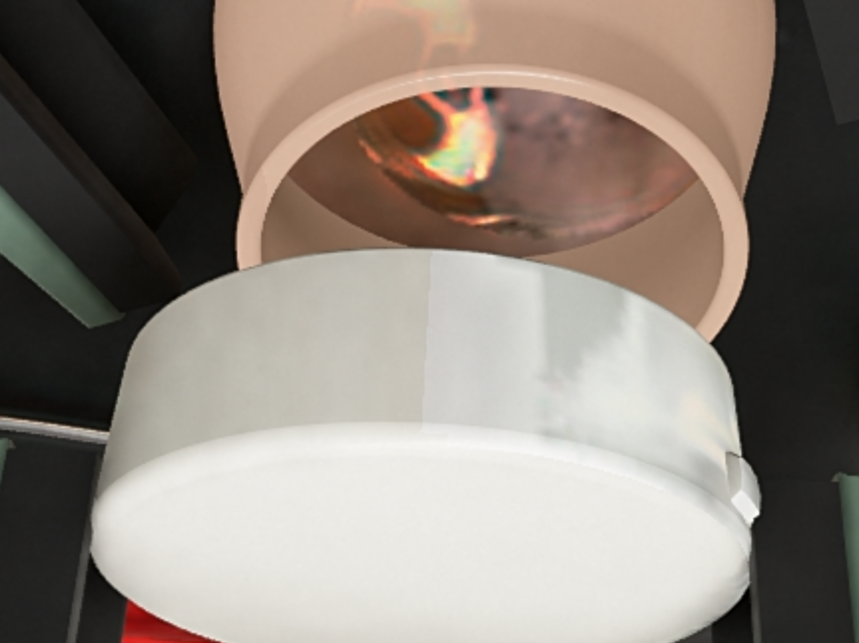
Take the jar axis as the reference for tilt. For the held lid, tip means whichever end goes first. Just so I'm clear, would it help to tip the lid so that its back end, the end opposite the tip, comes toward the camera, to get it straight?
Yes
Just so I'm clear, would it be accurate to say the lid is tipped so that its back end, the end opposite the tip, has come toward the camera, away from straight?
No
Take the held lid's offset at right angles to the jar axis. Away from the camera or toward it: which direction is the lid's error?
Away from the camera.
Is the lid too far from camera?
Yes
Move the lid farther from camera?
No
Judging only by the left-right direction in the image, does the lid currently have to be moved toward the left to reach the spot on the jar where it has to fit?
No
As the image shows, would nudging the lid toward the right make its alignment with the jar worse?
No
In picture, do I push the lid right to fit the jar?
Yes
